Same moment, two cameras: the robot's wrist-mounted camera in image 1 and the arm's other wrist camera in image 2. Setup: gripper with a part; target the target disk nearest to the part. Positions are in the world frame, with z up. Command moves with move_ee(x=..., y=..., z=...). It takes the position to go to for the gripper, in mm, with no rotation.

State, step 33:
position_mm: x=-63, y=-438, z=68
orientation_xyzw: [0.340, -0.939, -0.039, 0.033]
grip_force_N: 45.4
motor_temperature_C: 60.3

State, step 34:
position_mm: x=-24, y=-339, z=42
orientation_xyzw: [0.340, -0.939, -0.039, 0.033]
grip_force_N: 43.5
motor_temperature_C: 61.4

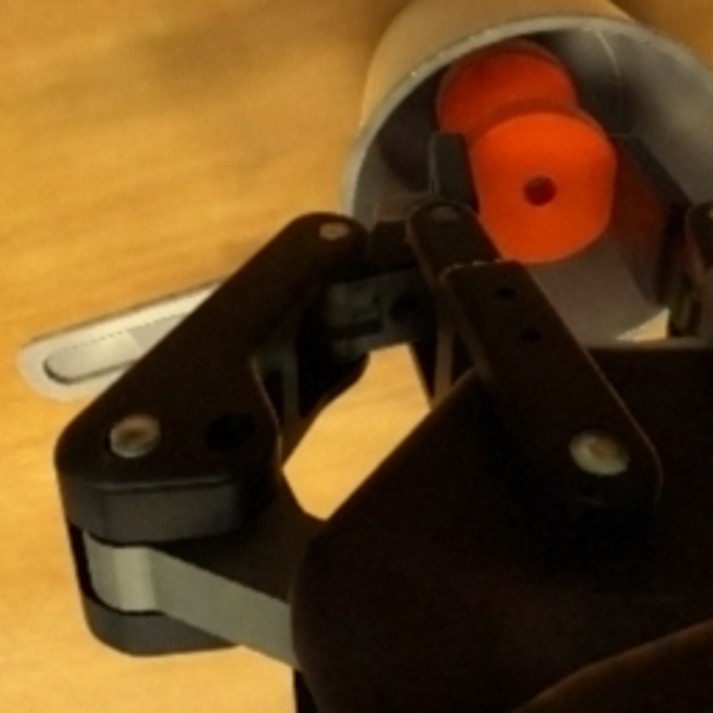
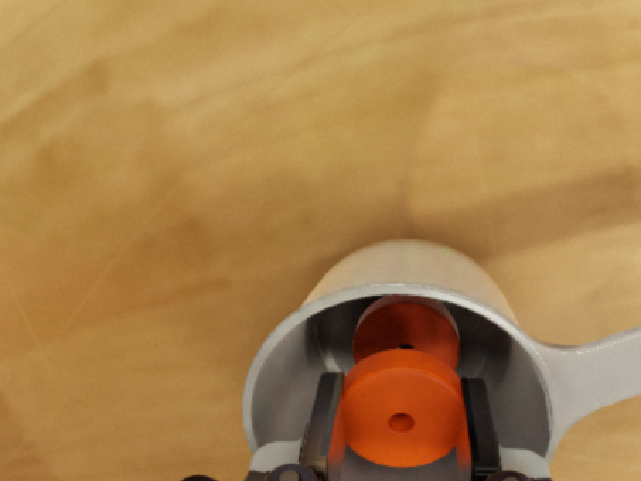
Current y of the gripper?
-339 mm
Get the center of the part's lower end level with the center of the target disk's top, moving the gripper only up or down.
move_ee(x=-24, y=-339, z=13)
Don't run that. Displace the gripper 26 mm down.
move_ee(x=-24, y=-339, z=16)
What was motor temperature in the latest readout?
61.4 C
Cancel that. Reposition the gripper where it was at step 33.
move_ee(x=-63, y=-438, z=68)
